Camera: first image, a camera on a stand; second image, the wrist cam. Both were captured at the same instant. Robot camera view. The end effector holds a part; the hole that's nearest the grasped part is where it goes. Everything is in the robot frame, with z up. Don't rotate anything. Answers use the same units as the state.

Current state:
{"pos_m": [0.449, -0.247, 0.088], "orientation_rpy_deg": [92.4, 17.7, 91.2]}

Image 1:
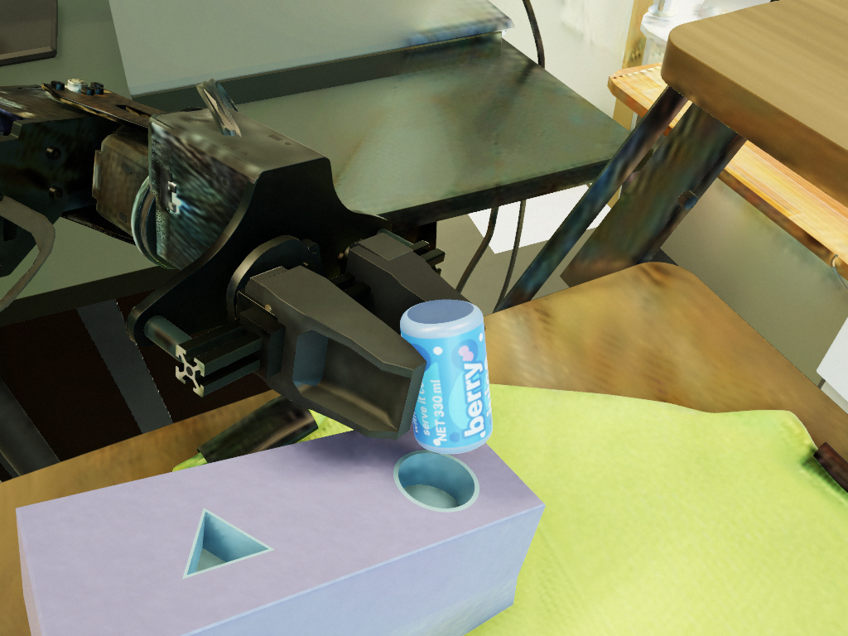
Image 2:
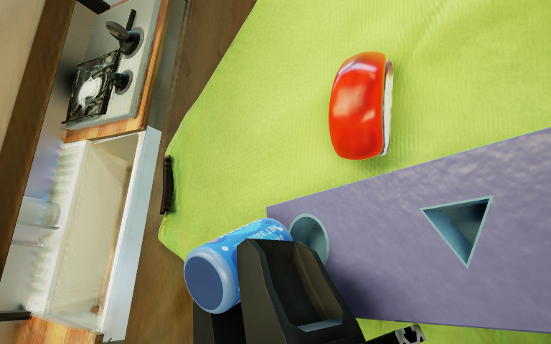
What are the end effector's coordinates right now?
[0.449, -0.247, 0.088]
